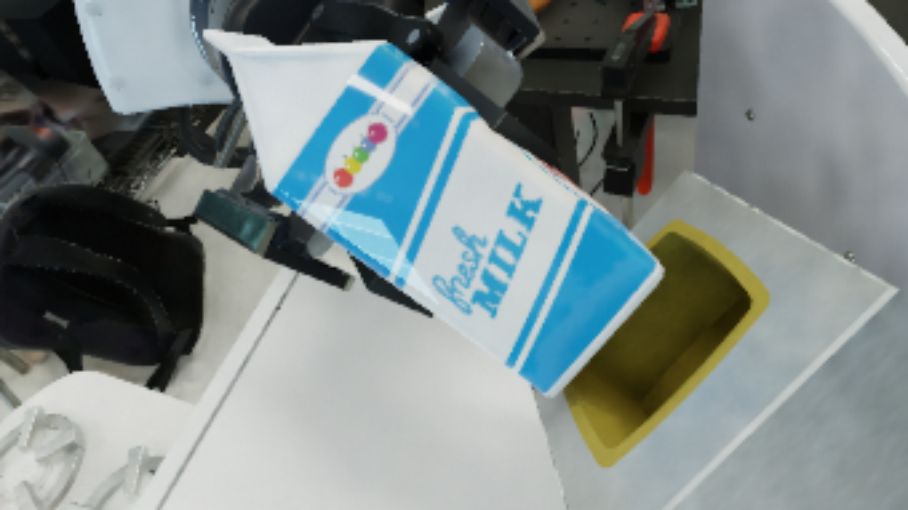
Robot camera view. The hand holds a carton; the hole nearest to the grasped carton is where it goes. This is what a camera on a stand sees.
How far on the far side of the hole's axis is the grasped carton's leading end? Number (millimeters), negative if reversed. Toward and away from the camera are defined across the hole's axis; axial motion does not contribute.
19.9

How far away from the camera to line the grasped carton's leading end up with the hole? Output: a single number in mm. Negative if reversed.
-19.9

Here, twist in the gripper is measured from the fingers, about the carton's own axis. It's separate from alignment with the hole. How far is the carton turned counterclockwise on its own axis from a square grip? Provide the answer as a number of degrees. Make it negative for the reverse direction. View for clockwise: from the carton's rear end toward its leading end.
-1

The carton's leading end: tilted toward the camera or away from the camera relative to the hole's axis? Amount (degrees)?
Toward, 4°

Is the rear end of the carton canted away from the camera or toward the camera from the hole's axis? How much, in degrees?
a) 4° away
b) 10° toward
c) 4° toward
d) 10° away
a

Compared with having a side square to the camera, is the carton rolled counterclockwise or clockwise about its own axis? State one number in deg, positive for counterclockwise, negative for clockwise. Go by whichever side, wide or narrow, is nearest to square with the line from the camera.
-10

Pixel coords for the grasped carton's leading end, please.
(590, 305)

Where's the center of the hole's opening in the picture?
(642, 328)

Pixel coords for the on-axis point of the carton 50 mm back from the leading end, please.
(428, 181)

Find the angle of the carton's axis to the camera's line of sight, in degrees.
67°

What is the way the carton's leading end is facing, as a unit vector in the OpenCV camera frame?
[0.79, 0.60, 0.07]

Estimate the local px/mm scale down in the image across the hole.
4.7

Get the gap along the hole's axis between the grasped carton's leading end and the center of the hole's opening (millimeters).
2.4 mm

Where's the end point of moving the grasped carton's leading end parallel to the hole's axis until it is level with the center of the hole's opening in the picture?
(598, 311)

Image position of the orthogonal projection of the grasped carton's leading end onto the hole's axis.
(634, 322)

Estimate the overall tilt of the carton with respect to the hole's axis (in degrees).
4°
